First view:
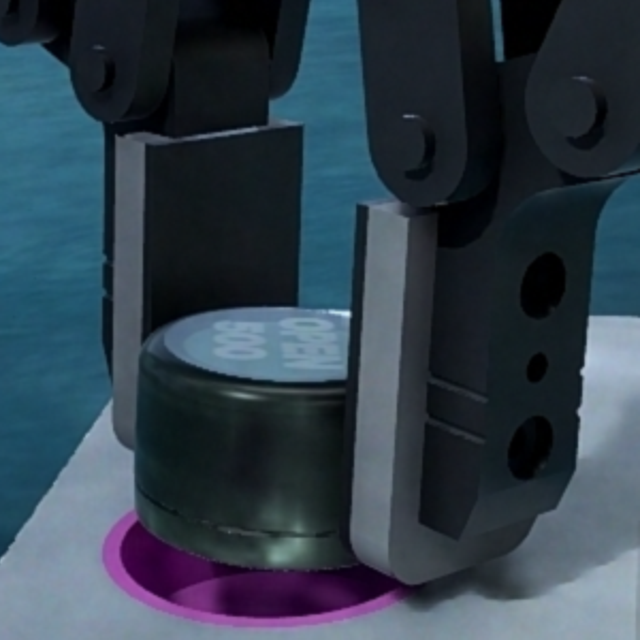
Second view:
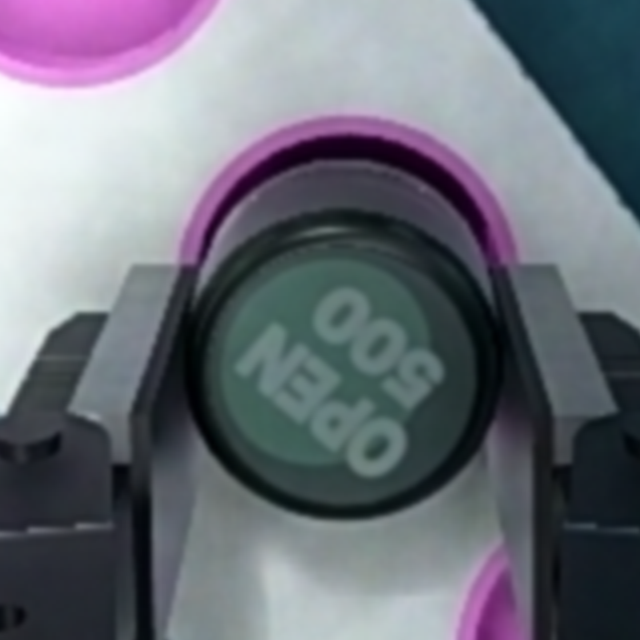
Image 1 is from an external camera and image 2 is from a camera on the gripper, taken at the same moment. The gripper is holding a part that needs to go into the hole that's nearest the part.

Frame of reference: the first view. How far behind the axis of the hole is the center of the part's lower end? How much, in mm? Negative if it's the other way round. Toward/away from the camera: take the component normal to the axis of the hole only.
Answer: -0.2

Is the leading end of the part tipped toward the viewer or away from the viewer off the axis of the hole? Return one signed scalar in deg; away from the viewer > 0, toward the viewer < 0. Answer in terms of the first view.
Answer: -2

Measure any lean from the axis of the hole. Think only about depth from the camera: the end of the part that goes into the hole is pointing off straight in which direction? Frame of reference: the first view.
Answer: Toward the camera
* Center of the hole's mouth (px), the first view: x=271, y=544
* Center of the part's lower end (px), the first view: x=273, y=512
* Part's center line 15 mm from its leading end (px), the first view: x=278, y=378
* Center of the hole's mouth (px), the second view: x=348, y=288
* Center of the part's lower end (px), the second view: x=345, y=299
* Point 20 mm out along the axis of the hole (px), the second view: x=353, y=345
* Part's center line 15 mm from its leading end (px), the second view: x=343, y=358
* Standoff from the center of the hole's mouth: 3.7 mm
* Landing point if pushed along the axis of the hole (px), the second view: x=344, y=289
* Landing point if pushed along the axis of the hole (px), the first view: x=275, y=544
